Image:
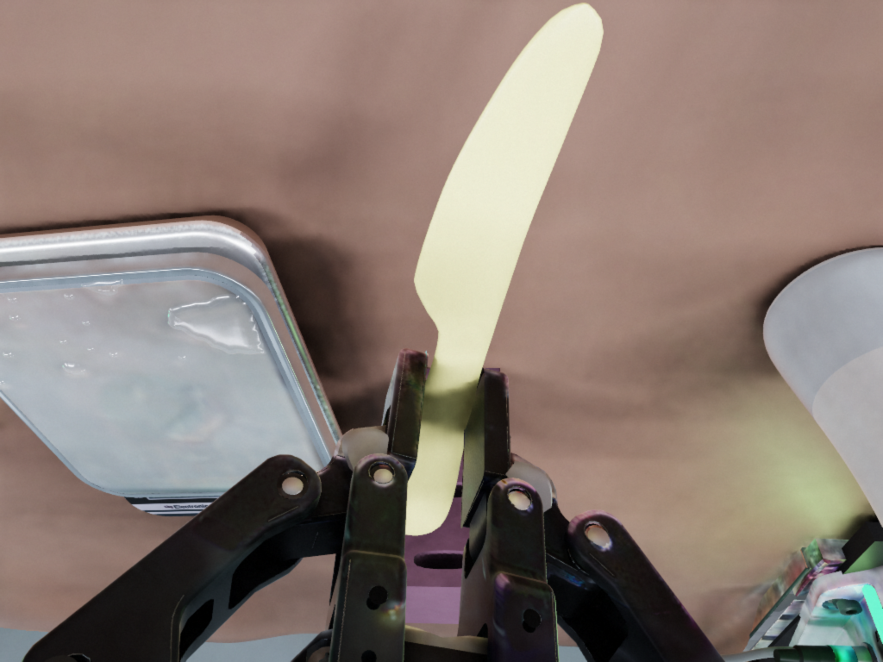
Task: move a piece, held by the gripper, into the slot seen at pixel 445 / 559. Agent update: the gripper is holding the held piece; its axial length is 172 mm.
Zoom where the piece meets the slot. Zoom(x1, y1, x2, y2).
zoom(320, 400, 540, 620)
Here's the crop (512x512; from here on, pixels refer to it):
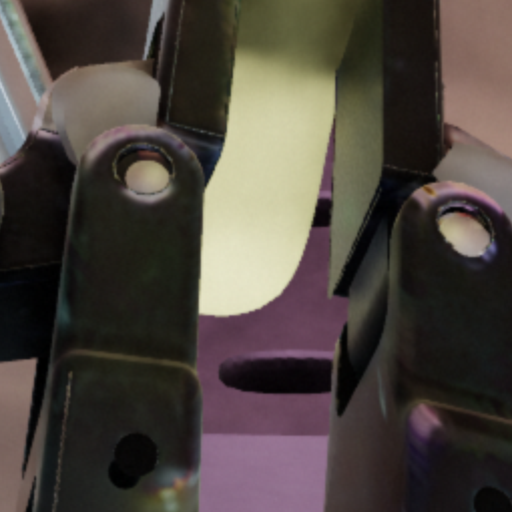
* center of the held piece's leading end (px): x=202, y=307
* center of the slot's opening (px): x=293, y=371
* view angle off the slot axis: 26°
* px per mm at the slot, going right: 6.2
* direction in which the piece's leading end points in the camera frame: [-0.21, 0.75, 0.63]
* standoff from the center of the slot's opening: 21.1 mm
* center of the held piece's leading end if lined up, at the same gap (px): x=285, y=306
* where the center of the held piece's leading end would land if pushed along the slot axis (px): x=215, y=372

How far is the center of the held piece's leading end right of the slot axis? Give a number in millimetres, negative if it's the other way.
-12.3

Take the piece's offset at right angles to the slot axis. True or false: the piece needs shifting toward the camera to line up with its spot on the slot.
True

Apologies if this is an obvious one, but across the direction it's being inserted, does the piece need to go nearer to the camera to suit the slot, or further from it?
nearer

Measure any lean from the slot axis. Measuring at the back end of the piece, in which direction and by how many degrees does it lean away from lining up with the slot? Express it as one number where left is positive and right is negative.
-16°

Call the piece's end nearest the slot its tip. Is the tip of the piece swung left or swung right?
It's swung left.

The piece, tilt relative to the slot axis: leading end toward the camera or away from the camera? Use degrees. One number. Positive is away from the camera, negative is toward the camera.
-1
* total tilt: 16°
